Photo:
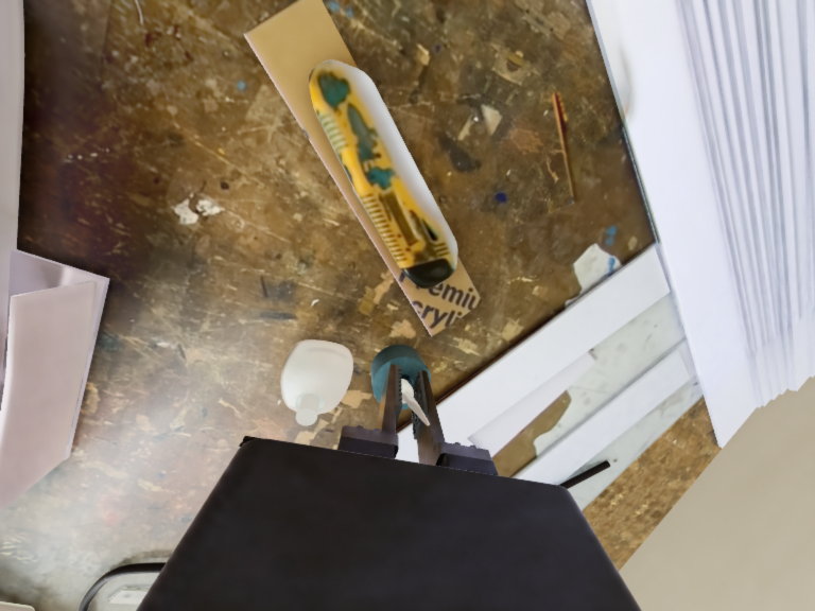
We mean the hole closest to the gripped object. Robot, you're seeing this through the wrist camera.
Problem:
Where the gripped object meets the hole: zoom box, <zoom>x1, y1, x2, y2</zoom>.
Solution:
<zoom>340, 330, 470, 460</zoom>
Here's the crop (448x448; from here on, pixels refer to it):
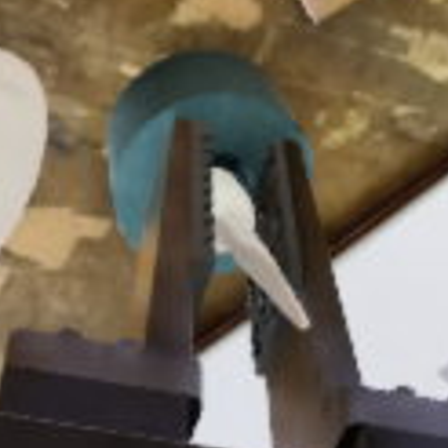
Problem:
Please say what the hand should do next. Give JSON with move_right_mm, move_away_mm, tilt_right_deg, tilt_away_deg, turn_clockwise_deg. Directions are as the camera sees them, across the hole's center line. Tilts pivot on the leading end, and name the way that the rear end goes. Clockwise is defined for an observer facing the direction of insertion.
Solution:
{"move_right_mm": 2.1, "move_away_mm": 0.7, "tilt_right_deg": -5, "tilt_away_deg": 20, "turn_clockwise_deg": 0}
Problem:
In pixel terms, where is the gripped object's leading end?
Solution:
(209, 201)
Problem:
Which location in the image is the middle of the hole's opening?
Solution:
(215, 187)
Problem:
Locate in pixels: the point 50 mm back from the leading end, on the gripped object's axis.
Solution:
(258, 266)
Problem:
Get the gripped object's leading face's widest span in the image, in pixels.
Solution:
71 px
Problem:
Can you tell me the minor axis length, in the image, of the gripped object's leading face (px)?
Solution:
66 px
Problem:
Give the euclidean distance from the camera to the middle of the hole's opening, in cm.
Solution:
21.4 cm
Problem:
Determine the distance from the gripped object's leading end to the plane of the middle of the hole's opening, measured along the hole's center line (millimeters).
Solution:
5 mm
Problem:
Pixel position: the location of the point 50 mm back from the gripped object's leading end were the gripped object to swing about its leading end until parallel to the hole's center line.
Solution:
(260, 371)
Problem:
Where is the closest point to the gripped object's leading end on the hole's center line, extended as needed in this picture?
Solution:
(220, 201)
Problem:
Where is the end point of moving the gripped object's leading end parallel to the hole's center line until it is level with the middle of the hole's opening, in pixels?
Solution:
(205, 188)
